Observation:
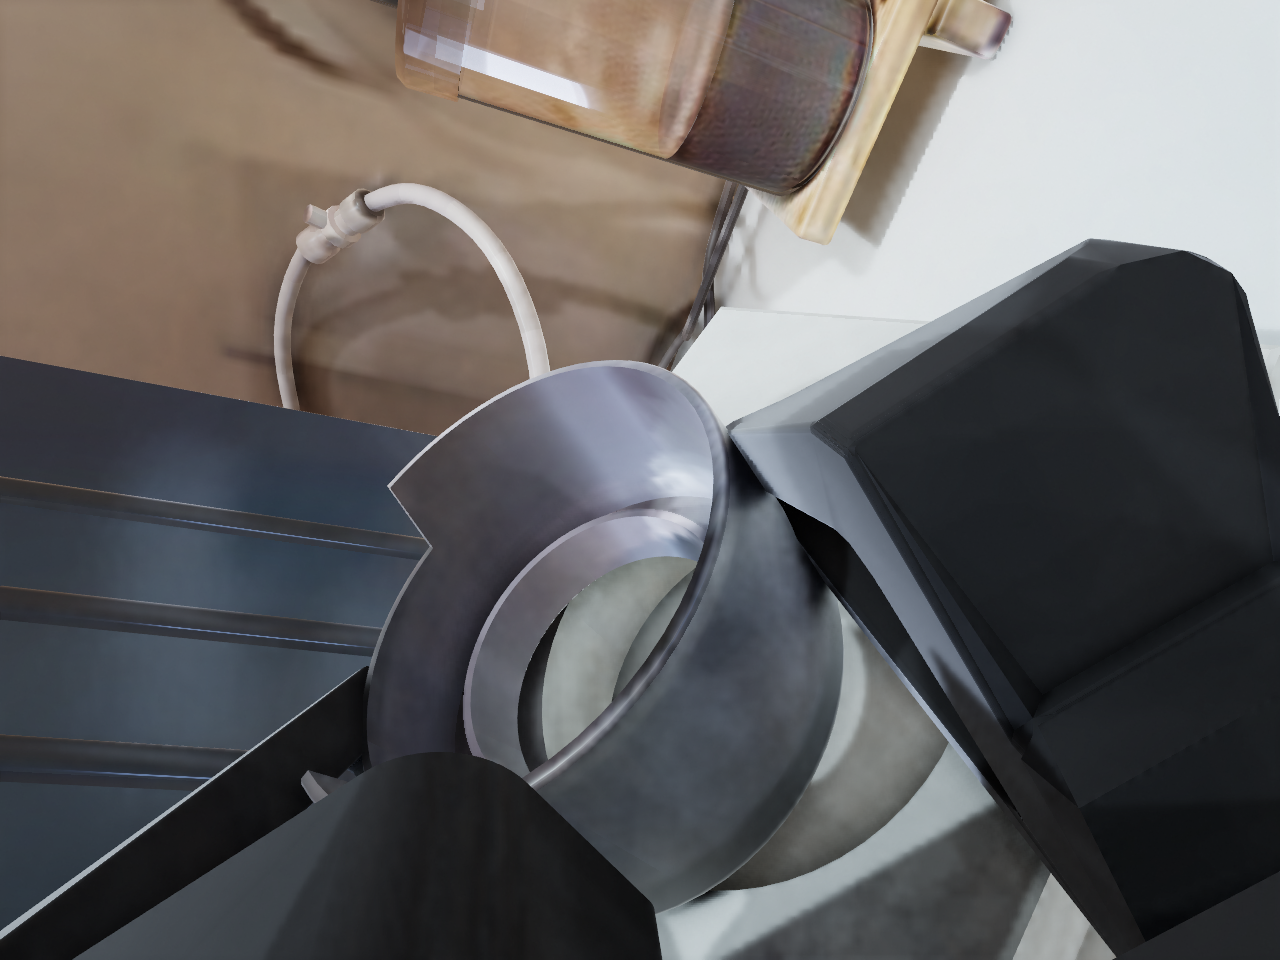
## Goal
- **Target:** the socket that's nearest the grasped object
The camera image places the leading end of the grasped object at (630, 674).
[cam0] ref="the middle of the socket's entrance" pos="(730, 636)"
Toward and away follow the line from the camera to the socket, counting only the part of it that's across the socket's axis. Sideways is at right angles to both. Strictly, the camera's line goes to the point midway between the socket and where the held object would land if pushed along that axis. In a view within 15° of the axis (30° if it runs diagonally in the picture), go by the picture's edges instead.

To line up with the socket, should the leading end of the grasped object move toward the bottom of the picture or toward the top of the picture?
Up
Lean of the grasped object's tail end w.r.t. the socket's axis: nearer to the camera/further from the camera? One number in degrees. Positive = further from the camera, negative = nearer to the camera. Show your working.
Leading end at (630, 674)
30 mm back along its center line: (518, 580)
If it were straight, that would be at (519, 580)
The difference has a component of 1.3 px further from the camera
At about 4.58 px/mm, that's 1.3 / 4.58 = 0.3 mm
Its tail end leans asin(0.3 / 30) = 1° that way, so its leading end points nearer to the camera
So: 1
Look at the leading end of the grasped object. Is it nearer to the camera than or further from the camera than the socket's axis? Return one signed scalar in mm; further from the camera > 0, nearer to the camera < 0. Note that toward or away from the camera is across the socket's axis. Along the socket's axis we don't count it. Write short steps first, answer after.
Leading end at (630, 674), socket at (730, 636)
Gap along the axis ≈ 4.6 mm
Pushed straight in, it lands at (644, 686)
Its miss has a component of 30.3 px further from the camera
Scale that way ≈ 4.9 px/mm
Offset = 30.3 / 4.9 = 6.2 mm
So: 6.2
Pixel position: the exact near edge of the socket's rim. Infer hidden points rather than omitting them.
(915, 794)
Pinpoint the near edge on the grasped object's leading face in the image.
(777, 835)
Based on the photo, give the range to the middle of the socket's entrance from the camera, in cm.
12.5 cm
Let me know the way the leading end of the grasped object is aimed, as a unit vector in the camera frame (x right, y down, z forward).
[0.50, 0.59, 0.63]
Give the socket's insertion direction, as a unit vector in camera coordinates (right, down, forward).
[0.50, 0.59, 0.64]
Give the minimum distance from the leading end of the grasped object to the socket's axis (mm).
16.7 mm
